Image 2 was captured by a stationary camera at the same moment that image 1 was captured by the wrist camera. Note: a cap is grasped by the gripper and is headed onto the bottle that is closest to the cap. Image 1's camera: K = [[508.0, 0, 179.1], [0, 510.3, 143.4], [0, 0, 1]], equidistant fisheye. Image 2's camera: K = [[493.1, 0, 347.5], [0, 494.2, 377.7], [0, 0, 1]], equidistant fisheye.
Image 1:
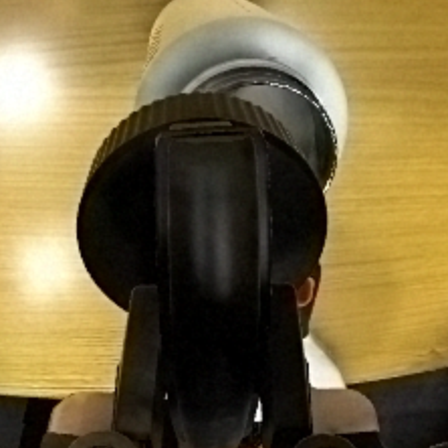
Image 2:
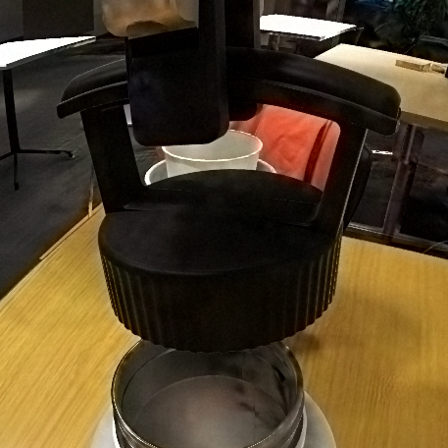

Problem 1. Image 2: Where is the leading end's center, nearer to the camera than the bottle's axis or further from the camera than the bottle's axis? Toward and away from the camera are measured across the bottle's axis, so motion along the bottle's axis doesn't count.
further
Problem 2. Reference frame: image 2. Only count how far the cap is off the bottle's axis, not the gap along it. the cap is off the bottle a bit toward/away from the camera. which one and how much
away, 20.1 mm
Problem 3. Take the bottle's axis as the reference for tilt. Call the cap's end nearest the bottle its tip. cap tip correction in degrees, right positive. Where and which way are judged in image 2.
-3
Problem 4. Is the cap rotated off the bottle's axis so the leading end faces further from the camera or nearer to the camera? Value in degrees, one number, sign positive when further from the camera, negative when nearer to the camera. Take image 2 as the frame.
-1
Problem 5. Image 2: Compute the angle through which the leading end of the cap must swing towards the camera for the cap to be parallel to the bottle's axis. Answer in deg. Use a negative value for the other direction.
-1
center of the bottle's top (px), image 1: x=256, y=163
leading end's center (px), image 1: x=199, y=198
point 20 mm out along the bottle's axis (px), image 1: x=267, y=189
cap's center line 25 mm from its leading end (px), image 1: x=204, y=246
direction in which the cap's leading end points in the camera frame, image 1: [-0.02, -0.40, 0.91]
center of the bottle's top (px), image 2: x=206, y=378
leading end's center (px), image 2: x=222, y=280
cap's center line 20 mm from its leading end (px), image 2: x=219, y=220
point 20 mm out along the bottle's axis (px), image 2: x=202, y=325
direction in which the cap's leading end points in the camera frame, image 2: [-0.10, 0.71, 0.69]
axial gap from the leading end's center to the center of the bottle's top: 20.7 mm
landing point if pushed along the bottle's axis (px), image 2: x=223, y=332
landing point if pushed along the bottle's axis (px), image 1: x=195, y=170
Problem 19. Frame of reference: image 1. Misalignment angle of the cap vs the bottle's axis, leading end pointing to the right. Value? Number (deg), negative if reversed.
1
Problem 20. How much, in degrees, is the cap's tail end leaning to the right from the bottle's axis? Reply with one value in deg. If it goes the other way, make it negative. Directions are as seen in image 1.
-1
